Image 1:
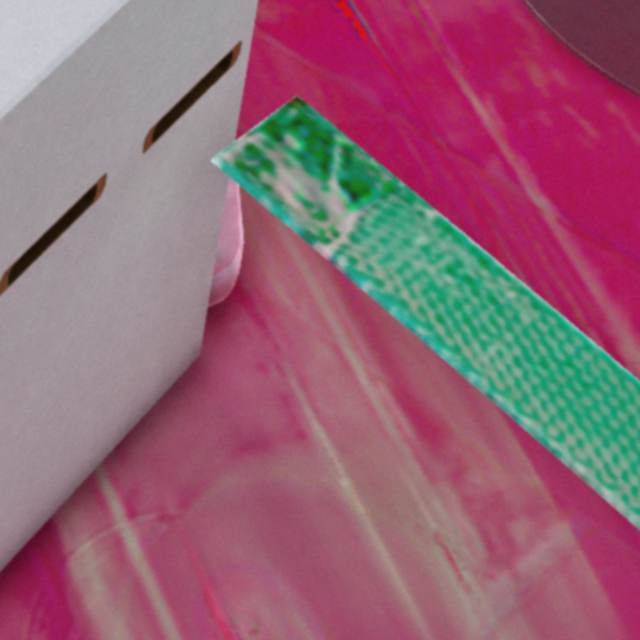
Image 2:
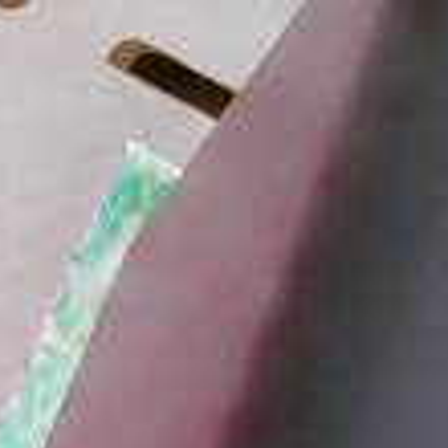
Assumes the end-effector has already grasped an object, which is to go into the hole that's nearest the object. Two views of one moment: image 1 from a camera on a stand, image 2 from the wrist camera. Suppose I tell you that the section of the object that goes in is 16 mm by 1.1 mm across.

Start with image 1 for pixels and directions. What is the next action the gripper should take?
Tilt the object's rear end 14° up in the image and 2° towards the camera, pivoting on its leading end. Turn it 3° clockwise, as seen from its rear end. Then guide it straight in.
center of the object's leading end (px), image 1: (254, 127)
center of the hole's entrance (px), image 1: (192, 96)
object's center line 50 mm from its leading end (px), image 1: (574, 413)
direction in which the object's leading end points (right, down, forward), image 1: [-0.69, -0.65, 0.31]
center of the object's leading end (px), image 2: (209, 195)
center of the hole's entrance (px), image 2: (229, 108)
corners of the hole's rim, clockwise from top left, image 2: (145, 45), (332, 145), (311, 167), (126, 70)
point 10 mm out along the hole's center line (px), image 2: (206, 208)
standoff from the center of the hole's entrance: 8.7 mm
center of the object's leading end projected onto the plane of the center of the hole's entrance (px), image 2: (229, 108)
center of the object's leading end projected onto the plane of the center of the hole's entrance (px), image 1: (192, 96)
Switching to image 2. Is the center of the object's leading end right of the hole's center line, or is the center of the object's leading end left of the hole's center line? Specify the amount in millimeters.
0.0 mm
